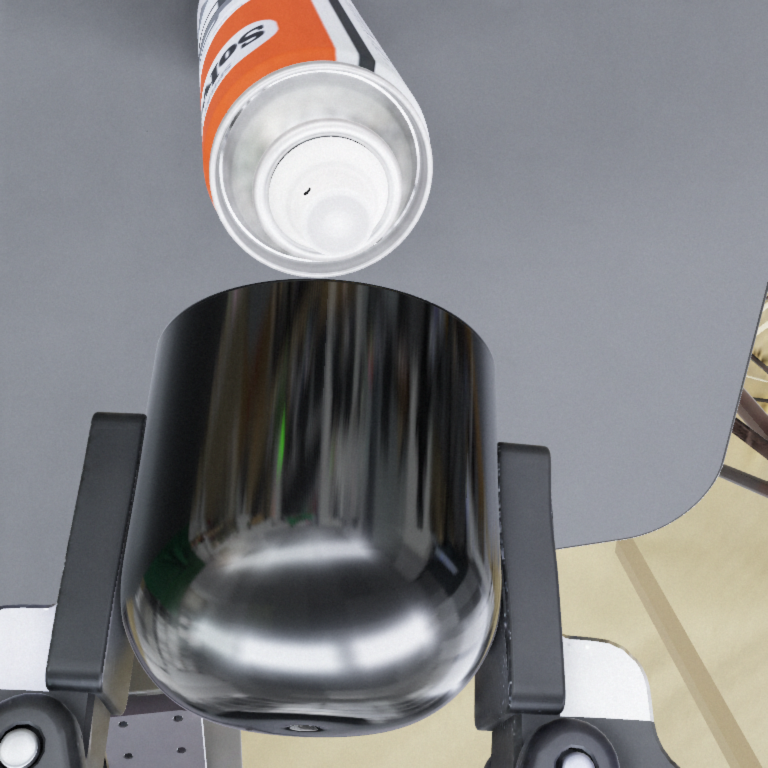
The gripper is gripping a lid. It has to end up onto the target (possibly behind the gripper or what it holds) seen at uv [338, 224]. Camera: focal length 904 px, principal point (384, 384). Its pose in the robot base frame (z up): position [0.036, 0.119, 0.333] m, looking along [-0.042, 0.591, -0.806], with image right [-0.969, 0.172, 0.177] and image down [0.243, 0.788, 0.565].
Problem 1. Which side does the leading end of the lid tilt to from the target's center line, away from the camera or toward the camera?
toward
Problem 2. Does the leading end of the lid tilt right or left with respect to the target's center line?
right
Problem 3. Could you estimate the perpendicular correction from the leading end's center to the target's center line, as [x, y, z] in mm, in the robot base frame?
[-9.0, -0.7, 0.0]
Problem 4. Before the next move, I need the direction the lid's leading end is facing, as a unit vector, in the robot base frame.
[-0.26, -0.40, -0.88]
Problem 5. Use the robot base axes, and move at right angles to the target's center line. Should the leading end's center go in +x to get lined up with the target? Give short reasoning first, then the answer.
Move right ≈ 9.0 mm, along [-1.00, -0.03, 0.00]
Move away from the camera ≈ -0.5 mm, along [-0.03, 1.00, 0.00]
x: 9.0 × -1.0 + -0.5 × -0.03 = -9.0 mm
Answer: no
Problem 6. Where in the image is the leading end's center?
(327, 375)
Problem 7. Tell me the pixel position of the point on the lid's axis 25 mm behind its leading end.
(317, 526)
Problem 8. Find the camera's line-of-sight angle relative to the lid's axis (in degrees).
61°
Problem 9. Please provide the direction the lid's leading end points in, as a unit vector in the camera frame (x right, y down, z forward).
[0.03, -0.87, 0.48]
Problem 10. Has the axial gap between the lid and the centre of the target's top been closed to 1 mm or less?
no
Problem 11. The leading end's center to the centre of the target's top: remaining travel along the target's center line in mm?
49.9 mm
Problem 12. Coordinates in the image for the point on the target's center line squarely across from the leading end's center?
(381, 358)
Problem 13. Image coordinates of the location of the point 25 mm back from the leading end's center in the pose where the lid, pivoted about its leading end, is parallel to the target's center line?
(350, 478)
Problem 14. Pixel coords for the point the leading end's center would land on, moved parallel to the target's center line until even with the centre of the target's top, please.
(296, 237)
